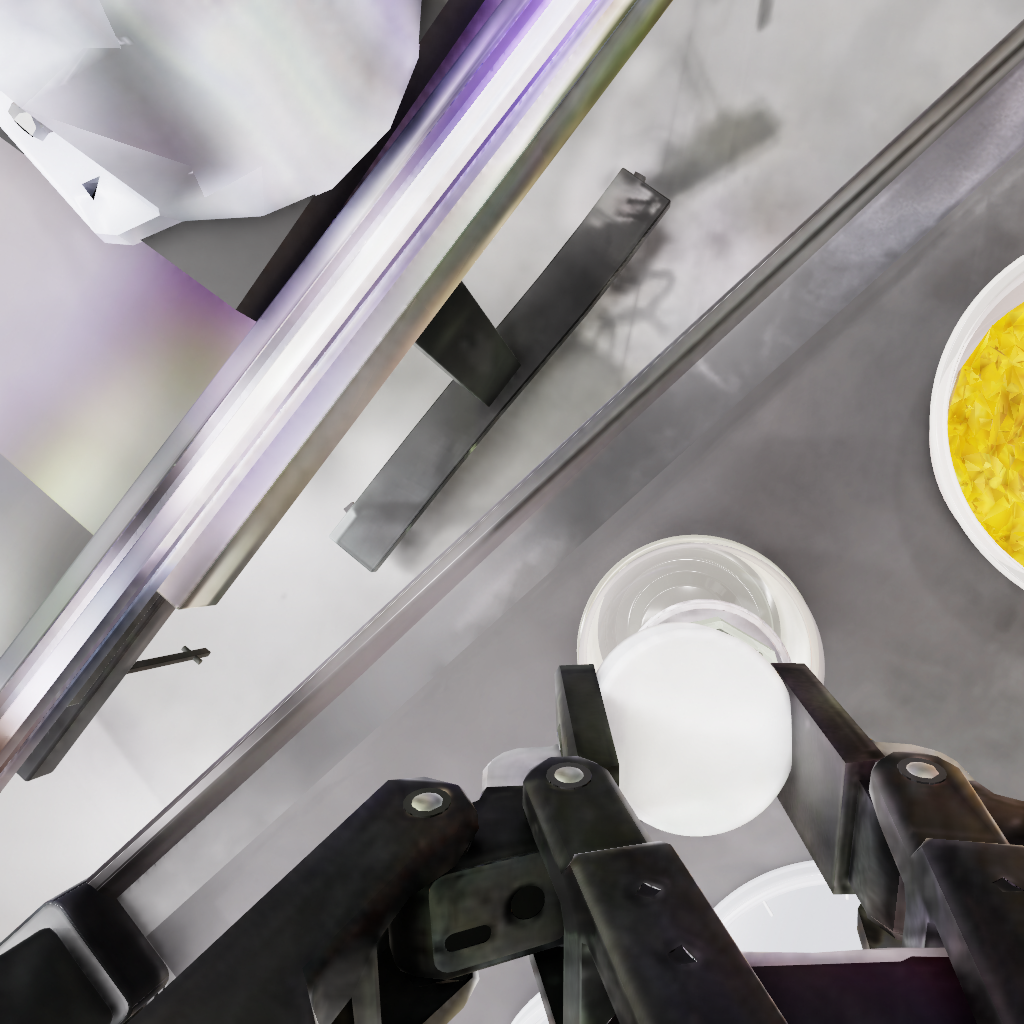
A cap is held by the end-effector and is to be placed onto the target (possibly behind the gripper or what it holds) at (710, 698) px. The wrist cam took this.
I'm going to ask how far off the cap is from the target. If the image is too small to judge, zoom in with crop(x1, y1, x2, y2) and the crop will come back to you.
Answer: crop(520, 490, 880, 850)
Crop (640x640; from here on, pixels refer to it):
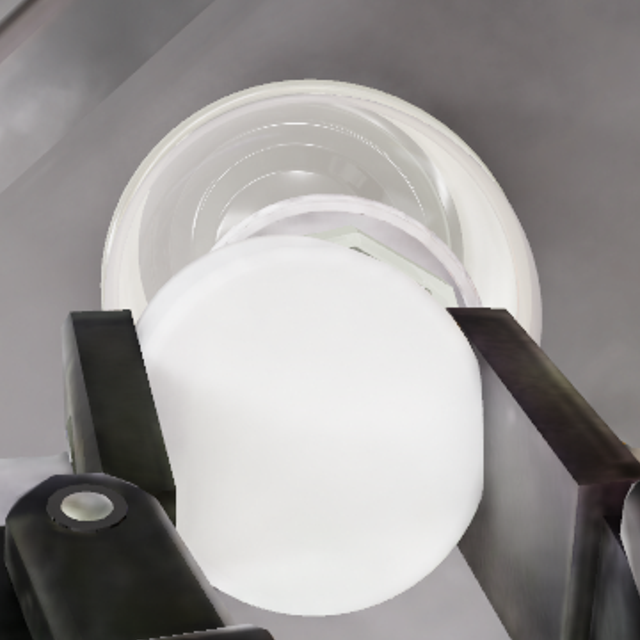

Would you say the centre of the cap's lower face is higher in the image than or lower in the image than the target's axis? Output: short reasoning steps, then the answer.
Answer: Leading end at [285, 405], target at [338, 370]
Gap along the axis ≈ 6.8 mm
Pushed straight on, it lands at [283, 393]
Its miss has a component of 24.8 px down in the image
Scale that way ≈ 9.56 px/mm
Offset = 24.8 / 9.56 = 2.6 mm
Answer: Lower

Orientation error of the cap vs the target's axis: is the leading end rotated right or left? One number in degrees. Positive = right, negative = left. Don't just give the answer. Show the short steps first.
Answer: Leading end at [285, 405]
10 mm back along its center line: [303, 421]
If it were straight, that would be at [288, 425]
The difference has a component of 15.2 px right
At about 10.7 px/mm, that's 15.2 / 10.7 = 1.4 mm
Its back end leans asin(1.4 / 10) = 8° that way, so its leading end points left
Answer: -8

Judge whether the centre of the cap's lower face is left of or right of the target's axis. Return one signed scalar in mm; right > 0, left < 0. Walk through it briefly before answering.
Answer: Leading end at [285, 405], target at [338, 370]
Gap along the axis ≈ 6.8 mm
Pushed straight on, it lands at [283, 393]
Its miss has a component of 55.3 px left
Scale that way ≈ 9.67 px/mm
Offset = 55.3 / 9.67 = 5.7 mm
Answer: -5.7
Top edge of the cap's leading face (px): [283, 234]
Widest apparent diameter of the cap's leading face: 348 px
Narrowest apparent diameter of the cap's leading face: 336 px
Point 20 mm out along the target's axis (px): [352, 405]
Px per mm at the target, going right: 9.7
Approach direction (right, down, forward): [0.16, 0.04, 0.99]
